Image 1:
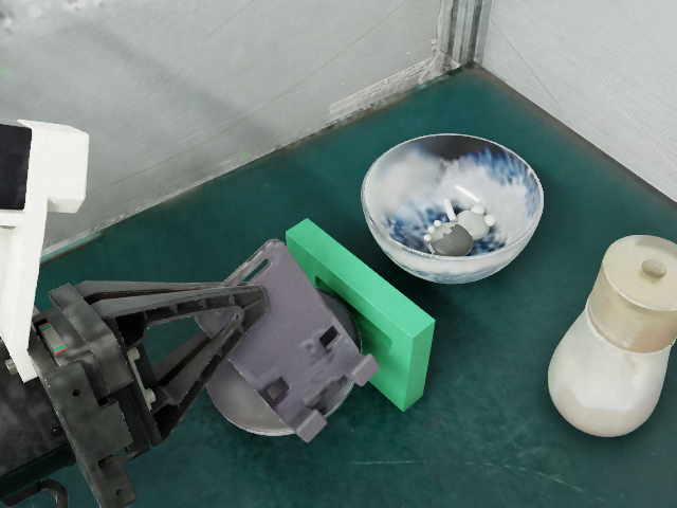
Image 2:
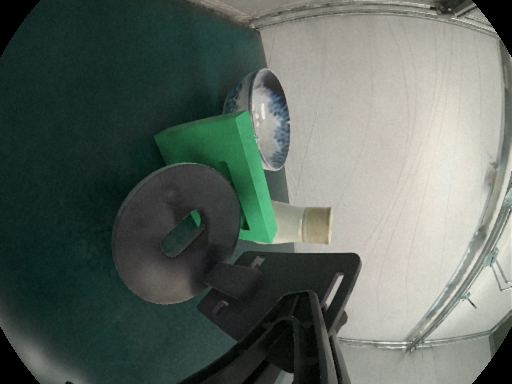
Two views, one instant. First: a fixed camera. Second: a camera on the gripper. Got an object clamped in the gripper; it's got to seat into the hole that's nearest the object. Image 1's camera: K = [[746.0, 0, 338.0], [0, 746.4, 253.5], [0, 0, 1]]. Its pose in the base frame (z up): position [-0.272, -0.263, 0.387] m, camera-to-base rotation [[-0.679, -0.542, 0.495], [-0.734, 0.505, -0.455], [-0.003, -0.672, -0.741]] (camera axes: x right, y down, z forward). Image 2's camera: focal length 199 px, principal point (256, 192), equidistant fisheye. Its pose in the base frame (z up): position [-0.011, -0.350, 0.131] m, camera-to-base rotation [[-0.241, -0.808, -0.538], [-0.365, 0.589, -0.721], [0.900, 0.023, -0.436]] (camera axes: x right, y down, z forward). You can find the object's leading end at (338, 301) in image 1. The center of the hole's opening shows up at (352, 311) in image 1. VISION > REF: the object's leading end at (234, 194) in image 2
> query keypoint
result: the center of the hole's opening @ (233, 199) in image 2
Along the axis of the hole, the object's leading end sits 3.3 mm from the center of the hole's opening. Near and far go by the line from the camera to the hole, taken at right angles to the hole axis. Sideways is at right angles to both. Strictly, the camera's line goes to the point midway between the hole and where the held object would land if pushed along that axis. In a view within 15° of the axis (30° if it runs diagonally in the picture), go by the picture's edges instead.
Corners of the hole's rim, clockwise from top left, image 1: (315, 274), (392, 339), (391, 350), (315, 285)
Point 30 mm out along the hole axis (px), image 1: (312, 341)
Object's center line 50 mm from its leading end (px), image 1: (274, 364)
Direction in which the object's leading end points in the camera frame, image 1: [0.69, -0.67, 0.27]
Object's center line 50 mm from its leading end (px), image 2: (179, 246)
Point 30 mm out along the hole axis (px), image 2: (212, 229)
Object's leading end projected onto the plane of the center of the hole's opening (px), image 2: (236, 191)
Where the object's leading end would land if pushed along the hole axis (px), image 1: (343, 298)
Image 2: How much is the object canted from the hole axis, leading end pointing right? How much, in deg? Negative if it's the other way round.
9
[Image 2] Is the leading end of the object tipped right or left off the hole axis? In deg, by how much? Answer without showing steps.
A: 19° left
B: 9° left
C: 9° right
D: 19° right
C
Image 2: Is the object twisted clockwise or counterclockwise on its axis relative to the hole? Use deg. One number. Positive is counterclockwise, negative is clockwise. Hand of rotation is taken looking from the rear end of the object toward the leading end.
-1
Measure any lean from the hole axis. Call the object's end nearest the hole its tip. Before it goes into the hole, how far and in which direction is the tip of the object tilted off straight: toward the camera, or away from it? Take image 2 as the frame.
11° toward the camera
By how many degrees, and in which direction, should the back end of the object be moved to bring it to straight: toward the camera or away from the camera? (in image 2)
11°, toward the camera
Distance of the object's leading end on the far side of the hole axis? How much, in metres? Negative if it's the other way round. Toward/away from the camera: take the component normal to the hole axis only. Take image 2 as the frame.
-0.0088
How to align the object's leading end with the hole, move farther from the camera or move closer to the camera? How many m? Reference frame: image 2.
Farther, 0.0088 m
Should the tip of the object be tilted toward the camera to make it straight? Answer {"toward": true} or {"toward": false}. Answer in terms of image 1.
{"toward": false}
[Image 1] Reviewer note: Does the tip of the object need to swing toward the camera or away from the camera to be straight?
The tip needs to swing 12° away from the camera.
